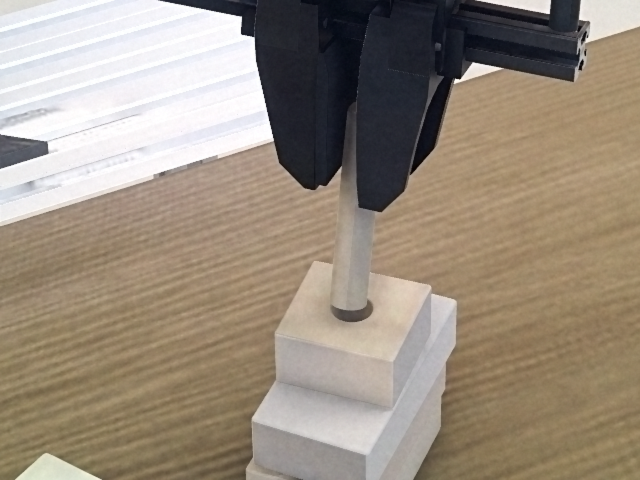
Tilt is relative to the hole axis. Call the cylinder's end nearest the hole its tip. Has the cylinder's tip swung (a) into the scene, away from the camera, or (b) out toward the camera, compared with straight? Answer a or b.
b
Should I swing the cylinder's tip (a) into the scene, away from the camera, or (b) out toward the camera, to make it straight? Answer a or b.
a
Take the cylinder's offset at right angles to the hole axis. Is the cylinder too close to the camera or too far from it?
Too close
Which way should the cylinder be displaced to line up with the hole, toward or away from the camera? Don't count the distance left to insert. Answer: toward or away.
away
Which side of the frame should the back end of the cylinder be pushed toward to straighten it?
Left
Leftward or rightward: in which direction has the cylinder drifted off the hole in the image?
Leftward
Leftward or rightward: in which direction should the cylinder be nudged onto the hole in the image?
Rightward
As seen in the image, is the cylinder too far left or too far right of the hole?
Too far left
